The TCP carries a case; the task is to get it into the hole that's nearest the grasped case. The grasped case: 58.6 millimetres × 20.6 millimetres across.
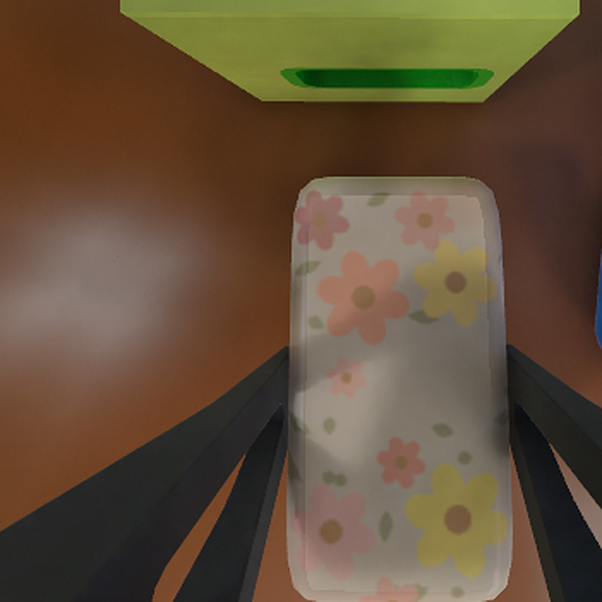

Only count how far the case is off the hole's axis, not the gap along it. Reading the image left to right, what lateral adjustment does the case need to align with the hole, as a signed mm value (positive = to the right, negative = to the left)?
-2.5 mm

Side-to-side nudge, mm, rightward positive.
-2.5 mm

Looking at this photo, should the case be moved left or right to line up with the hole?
It should be moved left.

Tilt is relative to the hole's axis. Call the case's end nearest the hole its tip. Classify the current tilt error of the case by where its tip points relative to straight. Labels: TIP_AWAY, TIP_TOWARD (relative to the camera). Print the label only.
TIP_AWAY

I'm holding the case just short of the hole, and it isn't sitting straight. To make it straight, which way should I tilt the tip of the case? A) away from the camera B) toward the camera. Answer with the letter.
B

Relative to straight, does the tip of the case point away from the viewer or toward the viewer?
away

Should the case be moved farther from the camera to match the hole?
Yes

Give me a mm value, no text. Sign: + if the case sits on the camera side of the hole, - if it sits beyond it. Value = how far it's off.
16.0

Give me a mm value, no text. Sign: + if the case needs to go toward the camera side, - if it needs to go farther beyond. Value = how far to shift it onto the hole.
-16.0
